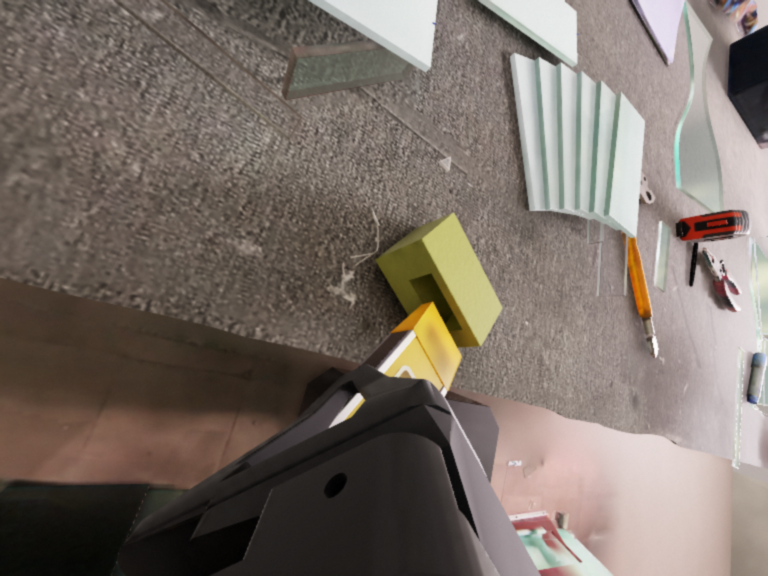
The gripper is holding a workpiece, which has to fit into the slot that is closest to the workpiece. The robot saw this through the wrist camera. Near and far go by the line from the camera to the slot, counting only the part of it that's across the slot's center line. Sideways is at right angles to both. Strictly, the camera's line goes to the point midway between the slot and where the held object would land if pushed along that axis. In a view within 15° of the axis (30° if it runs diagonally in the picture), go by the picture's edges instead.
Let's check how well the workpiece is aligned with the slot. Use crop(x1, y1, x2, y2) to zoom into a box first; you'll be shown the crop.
crop(370, 250, 520, 400)
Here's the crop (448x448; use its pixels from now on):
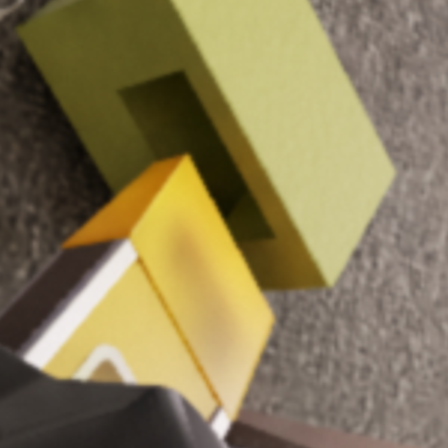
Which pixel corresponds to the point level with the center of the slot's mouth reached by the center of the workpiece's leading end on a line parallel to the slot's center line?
(235, 212)
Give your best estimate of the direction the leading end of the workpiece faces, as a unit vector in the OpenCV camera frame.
[0.56, -0.45, 0.69]
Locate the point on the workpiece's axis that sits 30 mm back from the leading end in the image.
(144, 334)
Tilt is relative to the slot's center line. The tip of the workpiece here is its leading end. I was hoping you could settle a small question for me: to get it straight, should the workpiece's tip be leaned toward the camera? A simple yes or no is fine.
Yes
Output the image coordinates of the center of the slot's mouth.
(195, 163)
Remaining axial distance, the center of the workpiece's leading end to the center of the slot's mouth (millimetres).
9.2 mm
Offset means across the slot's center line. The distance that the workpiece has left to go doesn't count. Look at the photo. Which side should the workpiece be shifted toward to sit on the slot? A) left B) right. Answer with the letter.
A
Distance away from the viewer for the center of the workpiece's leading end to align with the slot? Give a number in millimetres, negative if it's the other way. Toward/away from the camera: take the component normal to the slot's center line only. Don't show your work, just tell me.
-4.4
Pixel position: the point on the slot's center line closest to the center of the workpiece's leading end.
(174, 188)
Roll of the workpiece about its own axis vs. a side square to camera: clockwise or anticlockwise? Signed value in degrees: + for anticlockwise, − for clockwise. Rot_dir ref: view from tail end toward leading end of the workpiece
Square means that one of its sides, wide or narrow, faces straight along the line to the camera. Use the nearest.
-34
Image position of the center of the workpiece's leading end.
(216, 239)
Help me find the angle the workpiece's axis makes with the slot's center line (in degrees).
4 degrees
